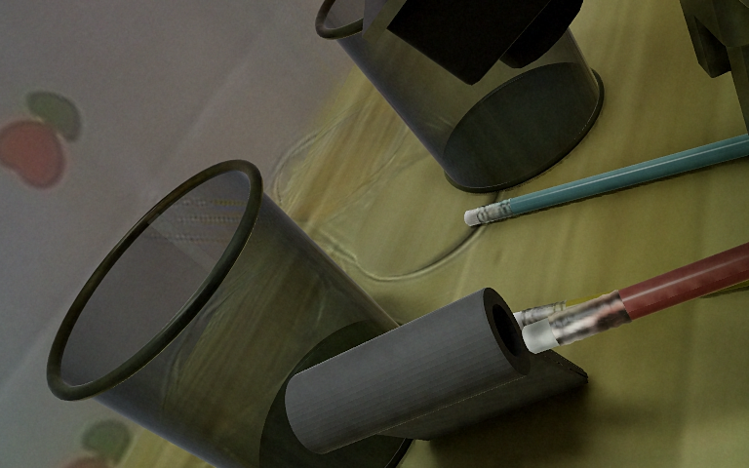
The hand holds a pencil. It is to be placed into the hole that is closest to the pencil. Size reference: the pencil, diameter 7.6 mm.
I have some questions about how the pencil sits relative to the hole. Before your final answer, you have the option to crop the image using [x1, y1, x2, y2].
[460, 278, 650, 468]
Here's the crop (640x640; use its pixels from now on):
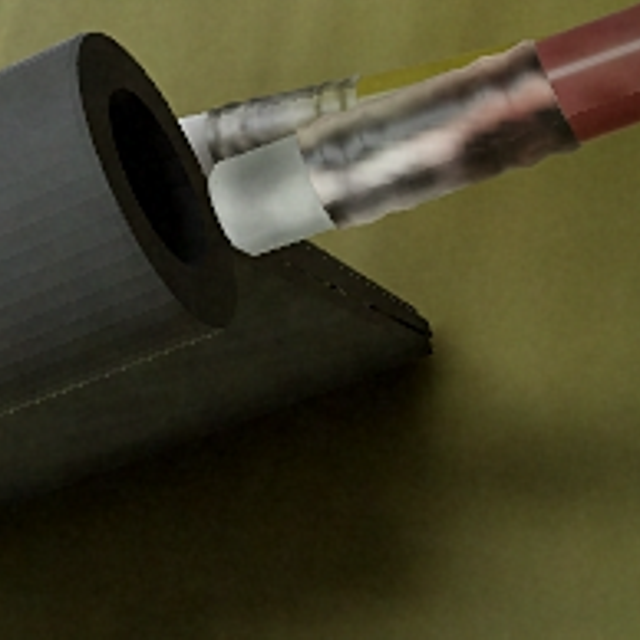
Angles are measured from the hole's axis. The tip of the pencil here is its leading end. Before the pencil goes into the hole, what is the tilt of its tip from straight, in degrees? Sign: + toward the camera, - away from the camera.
+3°
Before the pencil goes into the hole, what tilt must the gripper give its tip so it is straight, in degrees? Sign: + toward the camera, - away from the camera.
-3°
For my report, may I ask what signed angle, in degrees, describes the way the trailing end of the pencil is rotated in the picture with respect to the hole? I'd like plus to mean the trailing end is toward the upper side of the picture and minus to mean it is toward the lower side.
-2°
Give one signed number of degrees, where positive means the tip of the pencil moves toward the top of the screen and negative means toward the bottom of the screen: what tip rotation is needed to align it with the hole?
-2
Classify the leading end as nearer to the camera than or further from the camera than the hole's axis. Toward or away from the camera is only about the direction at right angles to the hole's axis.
Further
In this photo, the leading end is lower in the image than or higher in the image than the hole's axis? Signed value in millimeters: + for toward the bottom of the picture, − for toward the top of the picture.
+4
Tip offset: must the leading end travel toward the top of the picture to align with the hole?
Yes
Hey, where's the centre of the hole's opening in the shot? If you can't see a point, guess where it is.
[158, 176]
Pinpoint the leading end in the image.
[225, 212]
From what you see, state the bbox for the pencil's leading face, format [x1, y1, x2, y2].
[203, 167, 246, 259]
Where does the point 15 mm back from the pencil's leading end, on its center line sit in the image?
[438, 136]
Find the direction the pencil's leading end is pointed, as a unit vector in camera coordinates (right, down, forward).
[-0.84, 0.40, 0.36]
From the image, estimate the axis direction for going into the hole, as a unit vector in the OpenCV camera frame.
[-0.80, 0.44, 0.40]
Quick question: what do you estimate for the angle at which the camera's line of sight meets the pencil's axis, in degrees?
78
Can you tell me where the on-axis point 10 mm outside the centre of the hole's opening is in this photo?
[292, 120]
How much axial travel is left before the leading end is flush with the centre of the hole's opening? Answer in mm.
3 mm
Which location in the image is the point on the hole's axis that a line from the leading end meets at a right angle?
[194, 161]
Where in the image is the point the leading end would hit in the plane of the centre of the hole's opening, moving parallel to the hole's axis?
[189, 227]
